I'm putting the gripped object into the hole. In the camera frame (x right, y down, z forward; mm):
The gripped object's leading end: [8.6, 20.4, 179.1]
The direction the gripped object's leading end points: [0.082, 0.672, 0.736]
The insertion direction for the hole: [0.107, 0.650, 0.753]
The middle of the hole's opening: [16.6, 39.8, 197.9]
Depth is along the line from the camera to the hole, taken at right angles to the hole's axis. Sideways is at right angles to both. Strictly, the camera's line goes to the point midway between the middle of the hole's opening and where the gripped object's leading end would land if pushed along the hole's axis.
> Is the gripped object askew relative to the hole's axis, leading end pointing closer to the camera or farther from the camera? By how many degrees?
1 deg closer
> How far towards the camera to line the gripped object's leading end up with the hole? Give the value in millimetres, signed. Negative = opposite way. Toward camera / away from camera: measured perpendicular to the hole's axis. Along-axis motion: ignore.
2.7
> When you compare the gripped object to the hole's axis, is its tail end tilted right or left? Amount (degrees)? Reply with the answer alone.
2 deg right
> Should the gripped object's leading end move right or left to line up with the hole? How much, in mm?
5.0 mm right
